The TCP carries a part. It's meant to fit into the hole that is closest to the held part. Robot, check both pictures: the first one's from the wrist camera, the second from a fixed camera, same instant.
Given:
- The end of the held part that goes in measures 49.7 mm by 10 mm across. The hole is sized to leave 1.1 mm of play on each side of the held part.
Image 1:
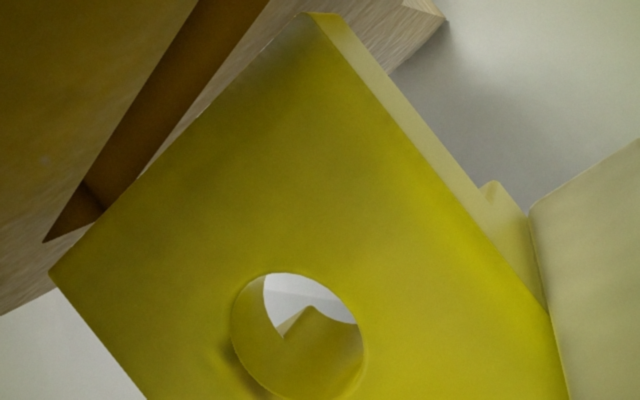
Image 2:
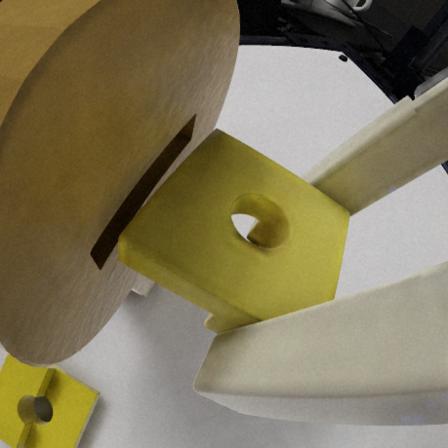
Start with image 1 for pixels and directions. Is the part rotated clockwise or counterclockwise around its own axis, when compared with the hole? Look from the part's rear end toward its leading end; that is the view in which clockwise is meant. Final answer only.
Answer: Clockwise
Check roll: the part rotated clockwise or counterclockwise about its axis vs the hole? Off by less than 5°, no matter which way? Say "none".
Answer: Clockwise
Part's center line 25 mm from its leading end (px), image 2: (252, 228)
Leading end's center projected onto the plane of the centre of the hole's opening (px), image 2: (152, 173)
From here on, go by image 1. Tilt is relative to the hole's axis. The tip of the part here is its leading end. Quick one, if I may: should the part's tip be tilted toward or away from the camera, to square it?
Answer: Away
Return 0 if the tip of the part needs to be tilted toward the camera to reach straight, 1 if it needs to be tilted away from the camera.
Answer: 1
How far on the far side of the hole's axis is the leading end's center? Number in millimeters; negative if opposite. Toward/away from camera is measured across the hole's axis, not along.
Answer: -2.6
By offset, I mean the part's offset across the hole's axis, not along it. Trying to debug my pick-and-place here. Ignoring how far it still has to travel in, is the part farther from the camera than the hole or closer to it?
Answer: Closer
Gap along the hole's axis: 5.8 mm
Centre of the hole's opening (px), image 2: (149, 182)
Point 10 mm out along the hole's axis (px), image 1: (197, 187)
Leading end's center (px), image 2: (171, 181)
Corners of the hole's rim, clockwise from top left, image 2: (196, 112), (191, 139), (100, 271), (89, 253)
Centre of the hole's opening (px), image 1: (149, 125)
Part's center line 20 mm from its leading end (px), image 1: (280, 285)
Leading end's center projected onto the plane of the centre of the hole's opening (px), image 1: (147, 117)
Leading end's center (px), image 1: (176, 155)
